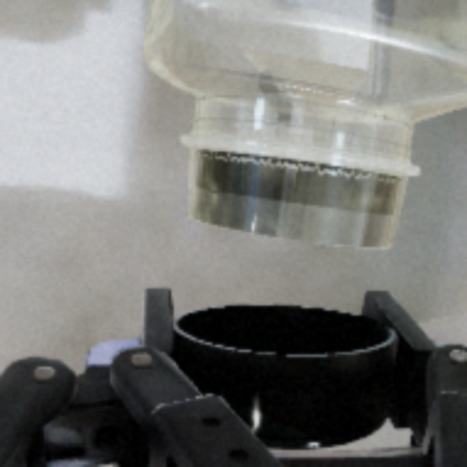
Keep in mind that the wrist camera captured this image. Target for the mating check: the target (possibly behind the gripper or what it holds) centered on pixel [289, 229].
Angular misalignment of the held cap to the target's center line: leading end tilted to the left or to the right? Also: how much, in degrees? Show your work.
Leading end at (284, 325)
20 mm back along its center line: (278, 404)
If it were straight, that would be at (269, 403)
The difference has a component of 8.6 px to the right
At about 4.03 px/mm, that's 8.6 / 4.03 = 2.1 mm
Its back end leans asin(2.1 / 20) = 6° that way, so its leading end points to the left
Answer: left, 6°

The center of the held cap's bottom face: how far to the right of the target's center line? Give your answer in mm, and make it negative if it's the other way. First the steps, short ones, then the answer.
Leading end at (284, 325), target at (289, 229)
Gap along the axis ≈ 22.8 mm
Pushed straight on, it lands at (299, 231)
Its miss has a component of 9.5 px to the right
Scale that way ≈ 4.27 px/mm
Offset = 9.5 / 4.27 = 2.2 mm
Answer: 2.2

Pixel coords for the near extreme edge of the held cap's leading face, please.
(279, 356)

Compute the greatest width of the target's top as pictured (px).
208 px

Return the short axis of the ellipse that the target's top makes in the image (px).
18 px

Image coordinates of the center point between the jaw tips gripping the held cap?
(266, 314)

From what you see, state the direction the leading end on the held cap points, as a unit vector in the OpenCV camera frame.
[0.02, -1.00, -0.08]

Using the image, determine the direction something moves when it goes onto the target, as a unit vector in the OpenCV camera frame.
[0.11, -0.98, -0.13]
